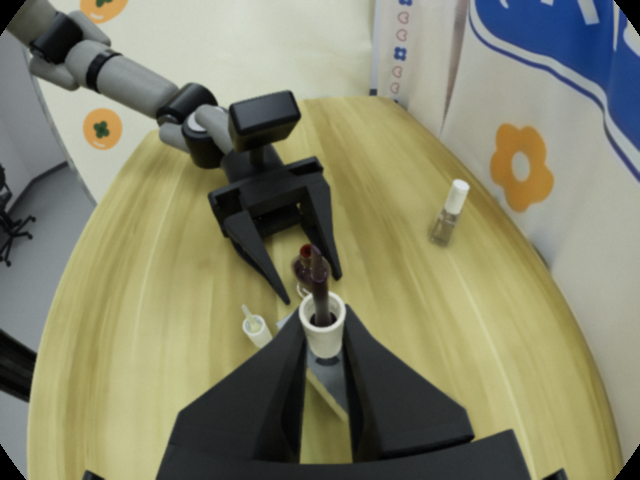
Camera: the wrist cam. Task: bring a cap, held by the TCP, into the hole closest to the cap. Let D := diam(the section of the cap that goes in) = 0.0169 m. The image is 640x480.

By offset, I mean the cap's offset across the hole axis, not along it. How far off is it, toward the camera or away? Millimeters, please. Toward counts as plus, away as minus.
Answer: -1.8 mm

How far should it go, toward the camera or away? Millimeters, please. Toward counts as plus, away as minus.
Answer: +1.8 mm
